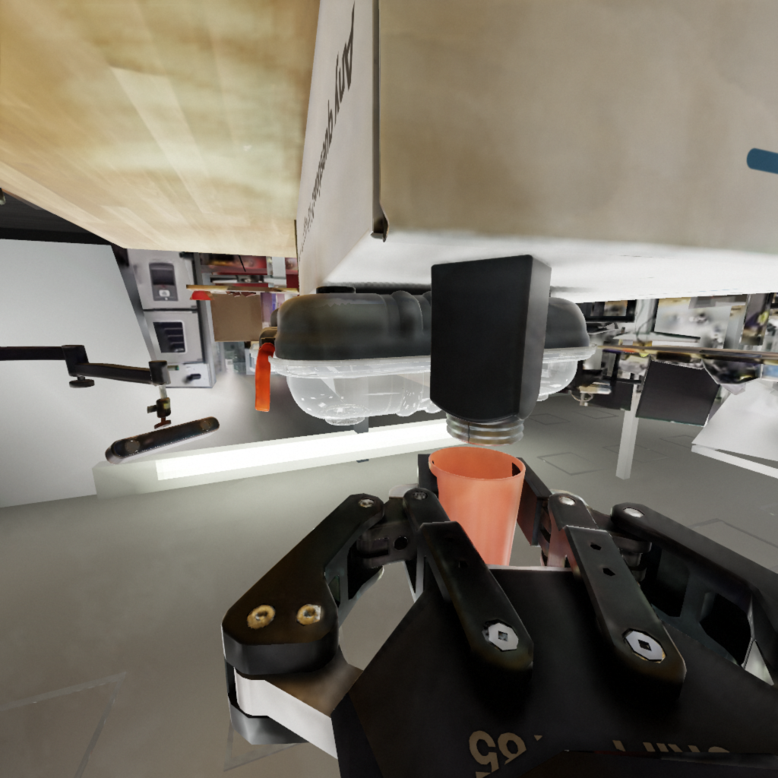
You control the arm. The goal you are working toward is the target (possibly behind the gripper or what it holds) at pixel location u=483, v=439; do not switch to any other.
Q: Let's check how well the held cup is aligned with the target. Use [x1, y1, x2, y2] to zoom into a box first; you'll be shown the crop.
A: [400, 400, 550, 550]
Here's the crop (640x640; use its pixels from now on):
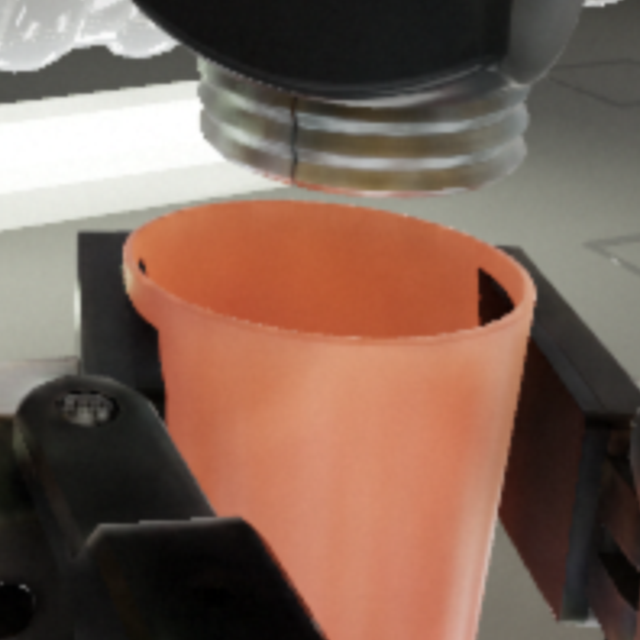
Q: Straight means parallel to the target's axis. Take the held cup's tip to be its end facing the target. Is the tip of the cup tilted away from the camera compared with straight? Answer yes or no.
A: yes
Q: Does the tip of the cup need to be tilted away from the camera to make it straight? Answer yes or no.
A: no
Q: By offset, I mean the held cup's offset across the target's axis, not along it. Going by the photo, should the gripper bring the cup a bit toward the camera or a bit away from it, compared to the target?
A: A bit toward the camera, 2.4 mm.
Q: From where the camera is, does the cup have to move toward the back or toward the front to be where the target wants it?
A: front
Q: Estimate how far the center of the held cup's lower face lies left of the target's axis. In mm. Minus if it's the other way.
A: +2.9
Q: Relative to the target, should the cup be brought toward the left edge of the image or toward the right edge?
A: It should be brought toward the right edge.
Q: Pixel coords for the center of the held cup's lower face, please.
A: [323, 256]
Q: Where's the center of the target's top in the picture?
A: [358, 167]
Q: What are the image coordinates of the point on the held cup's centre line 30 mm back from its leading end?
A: [312, 533]
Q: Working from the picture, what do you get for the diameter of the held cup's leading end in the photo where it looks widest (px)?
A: 414 px
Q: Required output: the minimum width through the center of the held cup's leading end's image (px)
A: 133 px
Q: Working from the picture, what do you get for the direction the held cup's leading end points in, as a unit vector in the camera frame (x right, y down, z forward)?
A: [0.00, -0.99, -0.13]
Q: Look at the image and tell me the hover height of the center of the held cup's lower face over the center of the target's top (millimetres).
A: 10.7 mm
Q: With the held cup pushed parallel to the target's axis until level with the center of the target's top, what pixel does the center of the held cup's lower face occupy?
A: [328, 156]
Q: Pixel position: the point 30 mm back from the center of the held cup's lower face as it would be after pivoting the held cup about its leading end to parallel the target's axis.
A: [308, 521]
